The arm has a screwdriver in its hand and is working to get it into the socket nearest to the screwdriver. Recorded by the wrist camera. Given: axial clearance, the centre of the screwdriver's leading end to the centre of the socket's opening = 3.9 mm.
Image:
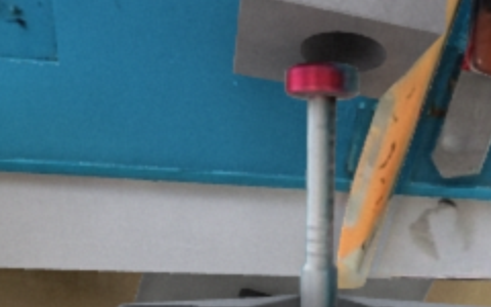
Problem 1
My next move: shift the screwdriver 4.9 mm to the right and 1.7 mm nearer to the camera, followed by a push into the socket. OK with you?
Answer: No. Swing the screwdriver's rear end 4° to the left and 13° nearer to the camera, pivoting on its leading end. Then make that move, and push it straight in.
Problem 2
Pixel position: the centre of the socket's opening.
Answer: [342, 54]
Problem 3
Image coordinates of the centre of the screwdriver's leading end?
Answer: [322, 69]
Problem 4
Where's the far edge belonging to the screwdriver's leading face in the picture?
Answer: [322, 76]
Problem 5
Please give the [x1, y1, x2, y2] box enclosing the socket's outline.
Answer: [299, 31, 387, 73]
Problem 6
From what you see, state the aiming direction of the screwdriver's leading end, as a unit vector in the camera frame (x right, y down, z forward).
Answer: [0.02, -1.00, -0.09]
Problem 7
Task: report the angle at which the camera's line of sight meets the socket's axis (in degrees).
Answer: 64
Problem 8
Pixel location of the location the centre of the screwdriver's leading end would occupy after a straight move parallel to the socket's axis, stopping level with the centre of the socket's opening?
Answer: [324, 55]
